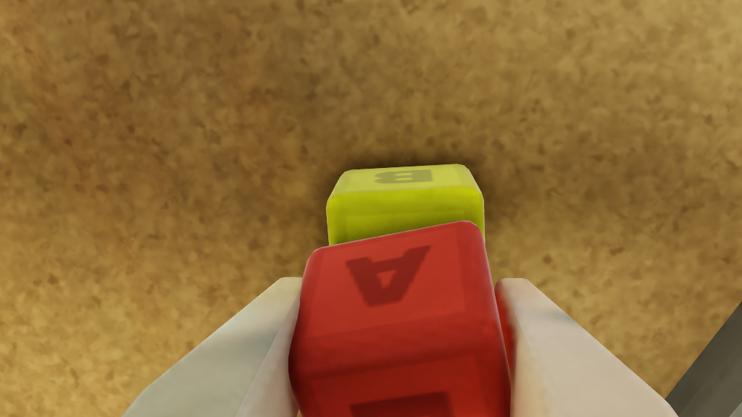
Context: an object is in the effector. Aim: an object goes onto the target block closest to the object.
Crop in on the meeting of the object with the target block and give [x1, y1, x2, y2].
[250, 67, 600, 417]
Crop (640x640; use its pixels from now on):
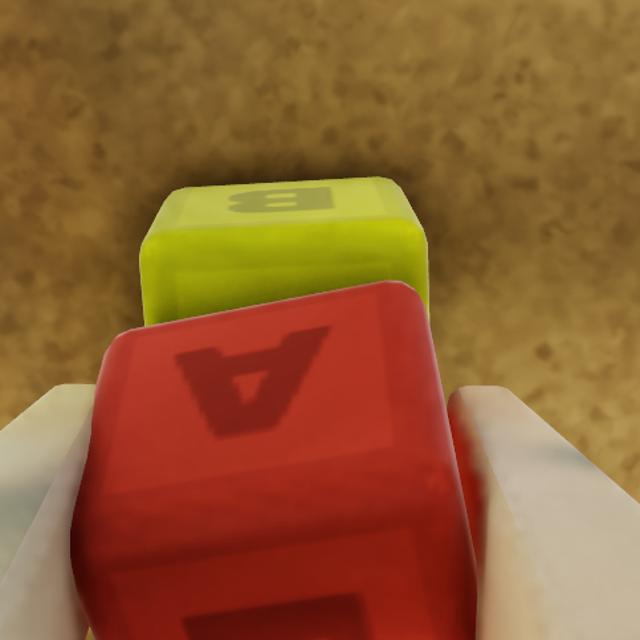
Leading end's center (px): (290, 422)
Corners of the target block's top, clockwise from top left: (142, 245), (421, 230), (428, 489), (164, 499)
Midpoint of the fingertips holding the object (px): (278, 462)
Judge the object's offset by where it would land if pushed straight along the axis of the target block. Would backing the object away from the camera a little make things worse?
Yes
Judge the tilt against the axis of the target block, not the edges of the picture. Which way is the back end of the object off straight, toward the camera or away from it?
Away from the camera, by 14°.
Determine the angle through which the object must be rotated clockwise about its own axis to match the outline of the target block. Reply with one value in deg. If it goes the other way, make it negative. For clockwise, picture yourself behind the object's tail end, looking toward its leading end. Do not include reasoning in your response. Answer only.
10
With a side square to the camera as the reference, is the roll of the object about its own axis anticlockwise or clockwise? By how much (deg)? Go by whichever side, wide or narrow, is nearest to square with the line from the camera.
Anticlockwise, 13 degrees
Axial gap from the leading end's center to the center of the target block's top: 0.009 m
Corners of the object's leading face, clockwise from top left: (108, 327), (411, 269), (460, 511), (187, 554)
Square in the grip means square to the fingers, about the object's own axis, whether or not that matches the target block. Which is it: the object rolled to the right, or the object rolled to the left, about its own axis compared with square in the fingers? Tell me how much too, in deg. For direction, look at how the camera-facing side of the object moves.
Left, 13 degrees
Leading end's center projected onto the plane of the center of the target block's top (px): (290, 395)
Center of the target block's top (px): (288, 369)
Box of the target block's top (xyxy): [142, 230, 428, 499]
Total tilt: 14 degrees
